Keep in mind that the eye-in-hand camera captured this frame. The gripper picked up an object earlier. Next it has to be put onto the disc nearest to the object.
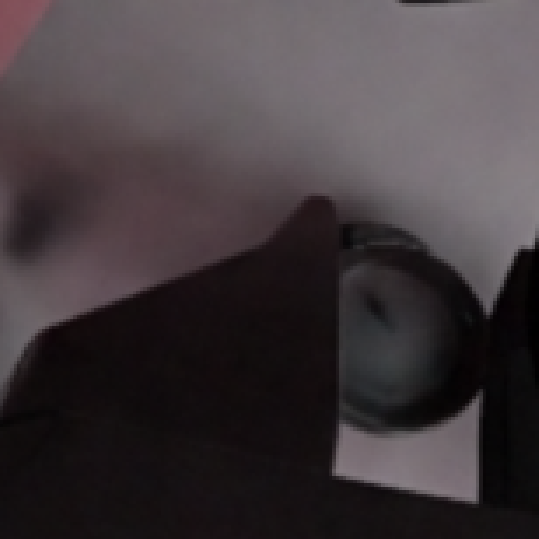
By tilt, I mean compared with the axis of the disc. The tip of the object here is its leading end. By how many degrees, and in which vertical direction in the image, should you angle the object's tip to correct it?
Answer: 28° up
